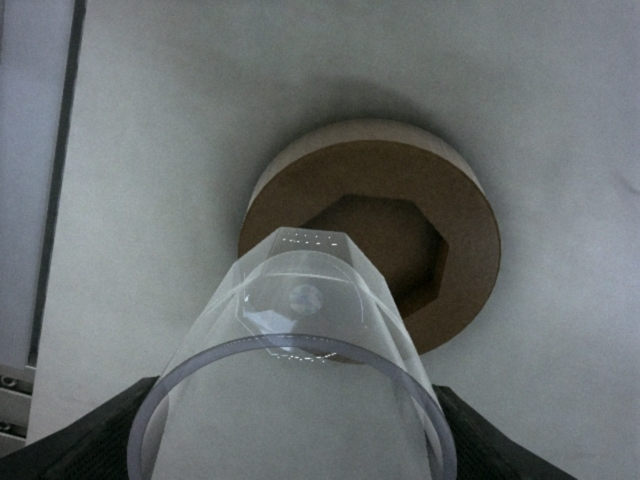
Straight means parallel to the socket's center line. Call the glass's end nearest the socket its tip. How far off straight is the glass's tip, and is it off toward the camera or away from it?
6.5°, away from the camera
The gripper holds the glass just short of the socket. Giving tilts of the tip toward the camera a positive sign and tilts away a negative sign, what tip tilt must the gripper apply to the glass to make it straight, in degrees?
+6.5°
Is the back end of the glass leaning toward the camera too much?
Yes
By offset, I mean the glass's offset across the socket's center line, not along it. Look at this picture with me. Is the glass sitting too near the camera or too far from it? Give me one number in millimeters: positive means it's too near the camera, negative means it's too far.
-4.8 mm
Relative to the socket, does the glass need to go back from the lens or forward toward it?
Forward toward the lens, 4.8 mm.
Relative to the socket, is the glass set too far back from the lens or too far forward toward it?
Too far back from the lens, 4.8 mm.
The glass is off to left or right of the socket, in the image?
Left
